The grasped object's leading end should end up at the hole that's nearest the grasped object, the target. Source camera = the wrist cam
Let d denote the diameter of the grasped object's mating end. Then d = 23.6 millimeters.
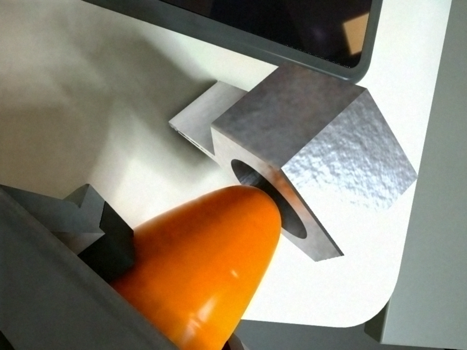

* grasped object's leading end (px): (269, 198)
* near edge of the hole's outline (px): (277, 189)
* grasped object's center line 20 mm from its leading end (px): (210, 253)
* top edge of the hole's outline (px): (231, 161)
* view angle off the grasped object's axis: 78°
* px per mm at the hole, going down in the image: 3.7
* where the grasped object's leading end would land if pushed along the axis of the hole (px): (272, 195)
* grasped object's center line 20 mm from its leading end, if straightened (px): (210, 253)

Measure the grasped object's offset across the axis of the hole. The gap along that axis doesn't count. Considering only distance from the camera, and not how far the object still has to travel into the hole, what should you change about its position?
Move it farther from the camera

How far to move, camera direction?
7.9 mm away from the camera.

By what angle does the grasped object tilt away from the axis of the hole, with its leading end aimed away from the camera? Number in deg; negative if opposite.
-1

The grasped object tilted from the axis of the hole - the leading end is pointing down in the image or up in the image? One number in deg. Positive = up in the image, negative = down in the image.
0
